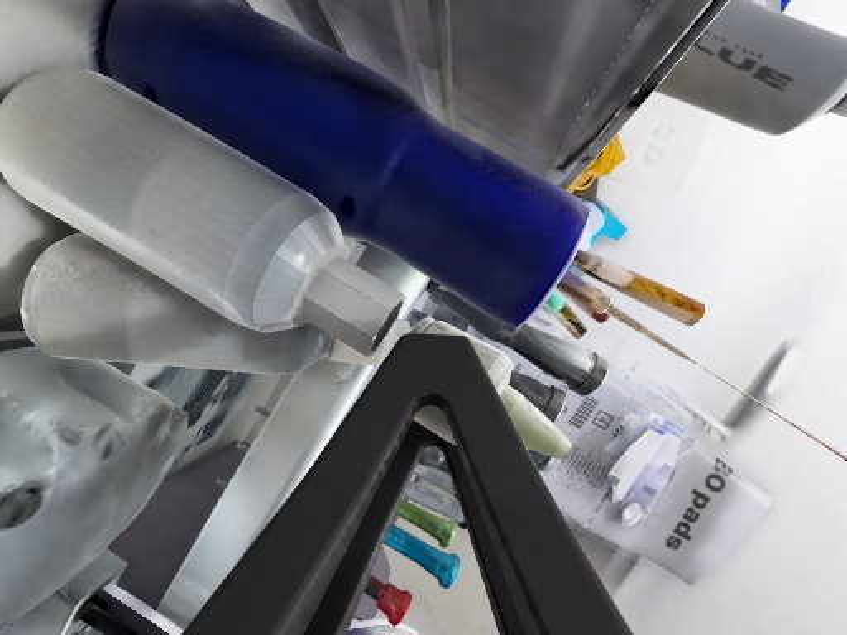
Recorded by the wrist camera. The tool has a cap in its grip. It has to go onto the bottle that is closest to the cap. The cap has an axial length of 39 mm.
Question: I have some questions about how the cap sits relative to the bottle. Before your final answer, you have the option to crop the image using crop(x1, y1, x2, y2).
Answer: crop(310, 180, 630, 500)
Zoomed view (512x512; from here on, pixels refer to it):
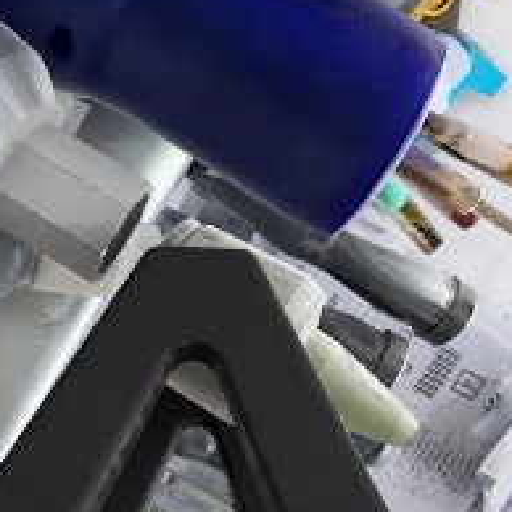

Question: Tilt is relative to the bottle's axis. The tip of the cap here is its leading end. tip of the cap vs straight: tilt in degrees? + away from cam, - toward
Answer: +15°

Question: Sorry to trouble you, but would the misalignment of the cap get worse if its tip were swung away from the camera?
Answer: Yes

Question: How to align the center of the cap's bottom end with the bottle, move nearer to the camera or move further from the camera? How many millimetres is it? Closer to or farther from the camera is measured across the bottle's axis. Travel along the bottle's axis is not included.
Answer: Unclear from this view: probably between 2.0 mm nearer and 10.0 mm further. I'd look again from closer, or from another side.

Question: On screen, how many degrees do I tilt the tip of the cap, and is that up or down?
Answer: 2°, up

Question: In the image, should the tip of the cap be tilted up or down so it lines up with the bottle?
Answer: up
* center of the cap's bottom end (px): x=160, y=287
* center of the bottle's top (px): x=124, y=233
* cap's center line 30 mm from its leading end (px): x=348, y=392
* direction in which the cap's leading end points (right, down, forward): [-0.85, -0.43, 0.31]
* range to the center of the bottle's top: 9.0 cm
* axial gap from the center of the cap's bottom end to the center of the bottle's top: 8.9 mm
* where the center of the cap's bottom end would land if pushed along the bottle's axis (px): x=110, y=256
